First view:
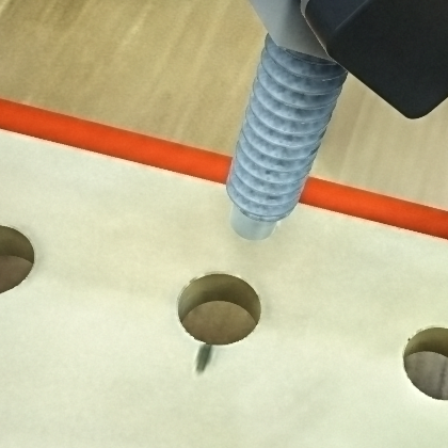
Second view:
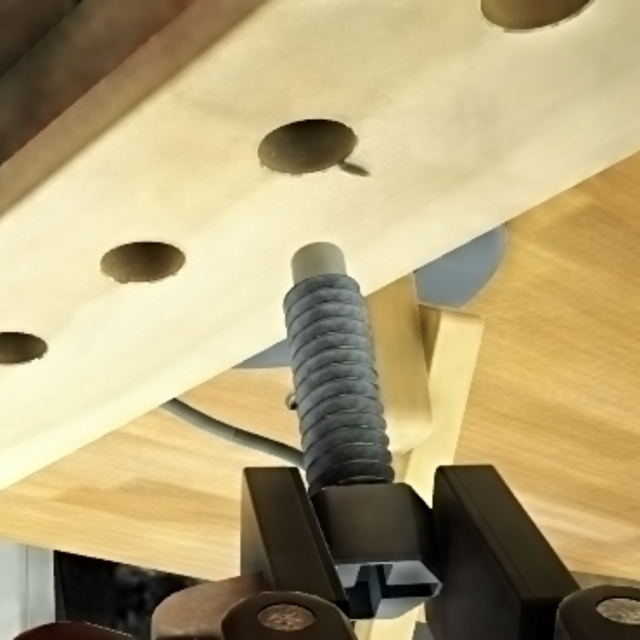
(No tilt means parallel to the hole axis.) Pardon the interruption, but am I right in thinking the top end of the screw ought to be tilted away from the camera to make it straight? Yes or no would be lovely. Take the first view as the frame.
No
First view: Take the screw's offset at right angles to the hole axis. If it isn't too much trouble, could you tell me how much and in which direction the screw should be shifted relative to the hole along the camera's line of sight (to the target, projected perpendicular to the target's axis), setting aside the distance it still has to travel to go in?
3.5 mm toward the camera
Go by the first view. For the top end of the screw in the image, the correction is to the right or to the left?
left
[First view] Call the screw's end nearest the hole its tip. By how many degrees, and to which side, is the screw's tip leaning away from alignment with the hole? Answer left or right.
9 degrees, left
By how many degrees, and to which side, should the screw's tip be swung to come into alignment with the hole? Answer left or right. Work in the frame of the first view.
9 degrees, right
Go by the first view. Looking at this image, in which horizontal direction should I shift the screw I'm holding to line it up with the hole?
To the left.
